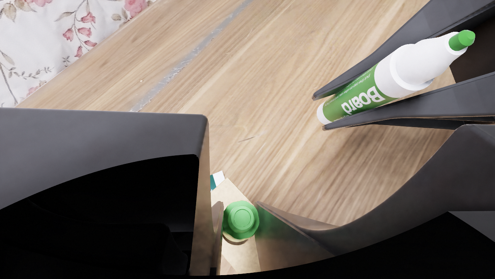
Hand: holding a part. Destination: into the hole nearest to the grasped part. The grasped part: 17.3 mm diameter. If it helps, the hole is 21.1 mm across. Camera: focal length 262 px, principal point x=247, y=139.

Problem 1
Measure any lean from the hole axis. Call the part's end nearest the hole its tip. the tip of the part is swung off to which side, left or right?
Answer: left
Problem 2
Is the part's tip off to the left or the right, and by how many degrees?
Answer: The left, 4°
